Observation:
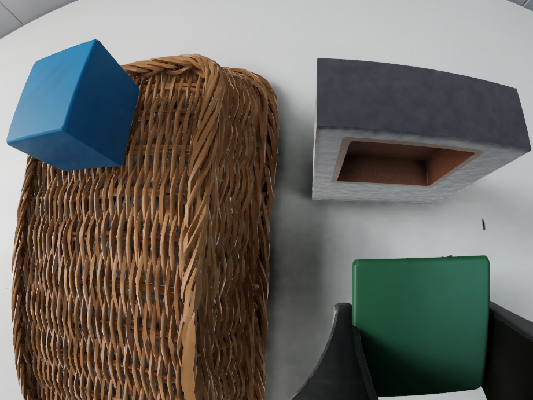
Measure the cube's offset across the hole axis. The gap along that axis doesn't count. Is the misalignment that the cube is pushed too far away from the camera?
No
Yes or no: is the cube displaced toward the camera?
Yes
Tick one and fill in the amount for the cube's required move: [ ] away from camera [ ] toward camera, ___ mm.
Away from camera, 5.4 mm
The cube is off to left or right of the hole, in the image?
Right
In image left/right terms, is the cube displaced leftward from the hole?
No
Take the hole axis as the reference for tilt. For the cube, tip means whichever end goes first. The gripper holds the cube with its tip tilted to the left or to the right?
The tip is tilted to the left.
